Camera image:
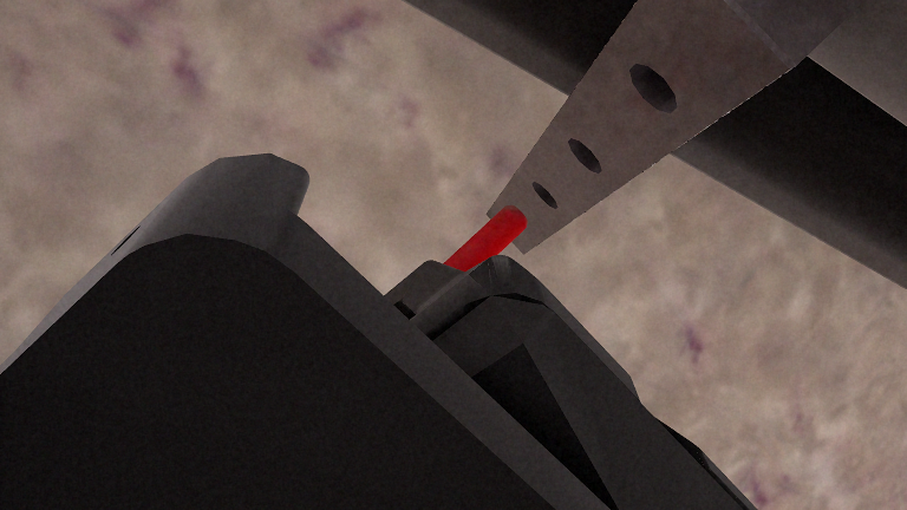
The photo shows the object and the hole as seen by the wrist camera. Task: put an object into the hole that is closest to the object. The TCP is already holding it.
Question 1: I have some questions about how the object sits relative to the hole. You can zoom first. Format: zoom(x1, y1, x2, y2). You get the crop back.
zoom(450, 80, 650, 280)
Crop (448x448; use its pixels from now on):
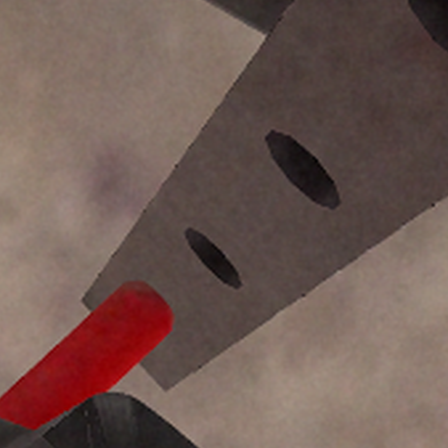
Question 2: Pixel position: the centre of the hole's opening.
(302, 170)
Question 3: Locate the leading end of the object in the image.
(159, 296)
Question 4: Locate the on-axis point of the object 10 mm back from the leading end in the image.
(78, 371)
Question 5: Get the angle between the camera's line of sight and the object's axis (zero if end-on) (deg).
76°
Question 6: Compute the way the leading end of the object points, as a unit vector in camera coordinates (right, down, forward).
[0.73, -0.67, 0.15]
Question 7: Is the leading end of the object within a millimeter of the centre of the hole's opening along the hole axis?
No
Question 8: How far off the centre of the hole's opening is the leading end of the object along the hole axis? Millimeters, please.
16.7 mm
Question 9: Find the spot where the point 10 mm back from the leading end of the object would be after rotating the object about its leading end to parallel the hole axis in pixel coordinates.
(77, 371)
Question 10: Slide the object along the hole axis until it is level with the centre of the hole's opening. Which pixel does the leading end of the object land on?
(293, 172)
